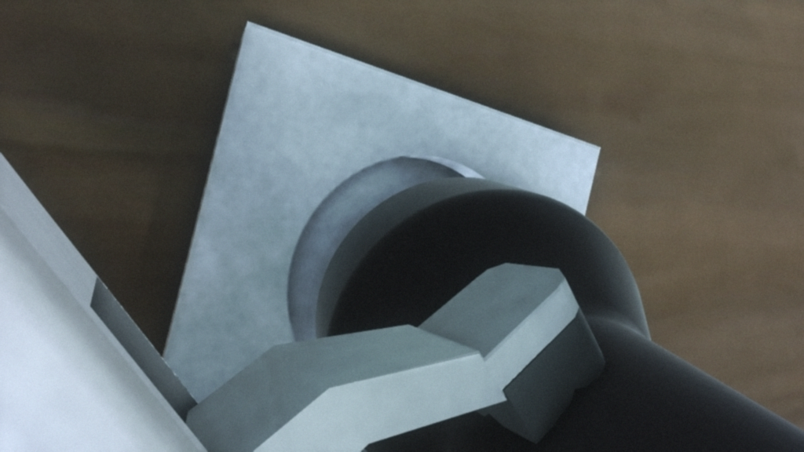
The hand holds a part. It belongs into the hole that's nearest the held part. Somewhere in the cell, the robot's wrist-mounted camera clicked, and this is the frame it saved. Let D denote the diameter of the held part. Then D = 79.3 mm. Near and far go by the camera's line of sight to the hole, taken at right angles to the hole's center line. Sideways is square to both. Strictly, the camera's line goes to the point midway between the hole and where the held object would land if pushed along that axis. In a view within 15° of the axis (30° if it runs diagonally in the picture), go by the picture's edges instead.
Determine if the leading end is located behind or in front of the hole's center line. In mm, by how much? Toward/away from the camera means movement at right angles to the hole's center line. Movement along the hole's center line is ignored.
Behind, 7.6 mm
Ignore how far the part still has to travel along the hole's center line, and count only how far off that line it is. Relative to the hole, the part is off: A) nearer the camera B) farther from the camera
B
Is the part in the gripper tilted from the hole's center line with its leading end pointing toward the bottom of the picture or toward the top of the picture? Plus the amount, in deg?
Up, 10 degrees
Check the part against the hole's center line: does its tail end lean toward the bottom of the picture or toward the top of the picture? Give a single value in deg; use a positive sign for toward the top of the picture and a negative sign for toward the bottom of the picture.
-10
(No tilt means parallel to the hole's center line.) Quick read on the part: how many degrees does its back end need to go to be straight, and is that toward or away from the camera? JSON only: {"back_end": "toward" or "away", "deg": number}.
{"back_end": "away", "deg": 4}
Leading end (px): x=455, y=315
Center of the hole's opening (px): x=419, y=287
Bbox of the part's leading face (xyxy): [316, 177, 581, 442]
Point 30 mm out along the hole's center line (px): x=465, y=307
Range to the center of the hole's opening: 16.9 cm
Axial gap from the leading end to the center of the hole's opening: 13.7 mm
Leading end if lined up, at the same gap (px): x=438, y=295
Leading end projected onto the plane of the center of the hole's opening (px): x=435, y=306
